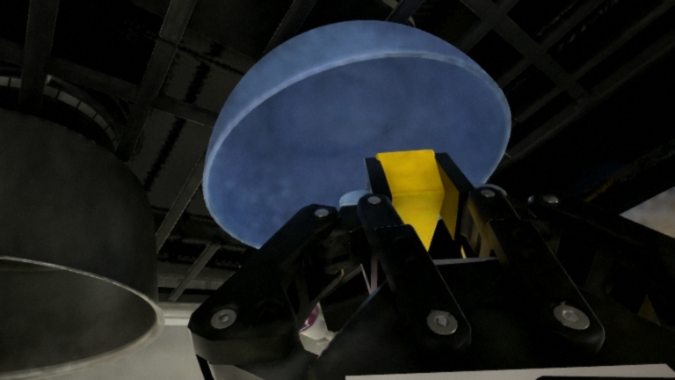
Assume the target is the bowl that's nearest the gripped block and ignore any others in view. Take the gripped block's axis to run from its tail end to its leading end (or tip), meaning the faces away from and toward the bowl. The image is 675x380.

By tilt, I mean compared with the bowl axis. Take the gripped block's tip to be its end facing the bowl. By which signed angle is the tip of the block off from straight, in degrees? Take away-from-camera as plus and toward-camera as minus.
+4.9°
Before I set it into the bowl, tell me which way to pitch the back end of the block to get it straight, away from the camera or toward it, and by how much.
Away from the camera by 4.9°
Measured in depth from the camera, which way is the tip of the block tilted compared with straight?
Away from the camera
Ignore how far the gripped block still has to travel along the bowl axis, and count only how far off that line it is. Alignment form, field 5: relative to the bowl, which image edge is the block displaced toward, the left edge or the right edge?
Right edge
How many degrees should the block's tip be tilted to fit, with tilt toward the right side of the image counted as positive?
-6.1°
